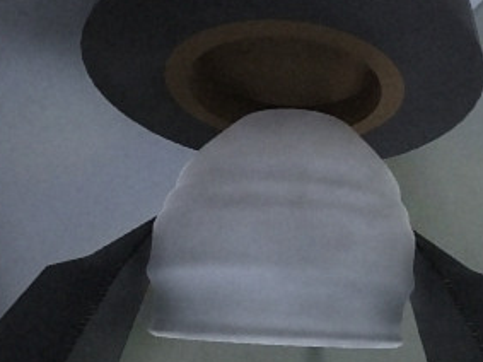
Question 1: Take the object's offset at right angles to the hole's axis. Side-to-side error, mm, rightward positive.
3.8 mm

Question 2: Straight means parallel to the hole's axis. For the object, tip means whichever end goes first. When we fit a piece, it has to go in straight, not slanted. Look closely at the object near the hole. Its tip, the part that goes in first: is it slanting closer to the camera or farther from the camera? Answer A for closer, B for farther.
A

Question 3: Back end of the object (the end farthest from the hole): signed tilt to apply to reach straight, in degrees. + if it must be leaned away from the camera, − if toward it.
-6°

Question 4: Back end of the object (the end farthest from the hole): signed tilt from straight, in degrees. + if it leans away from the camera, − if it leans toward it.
6°
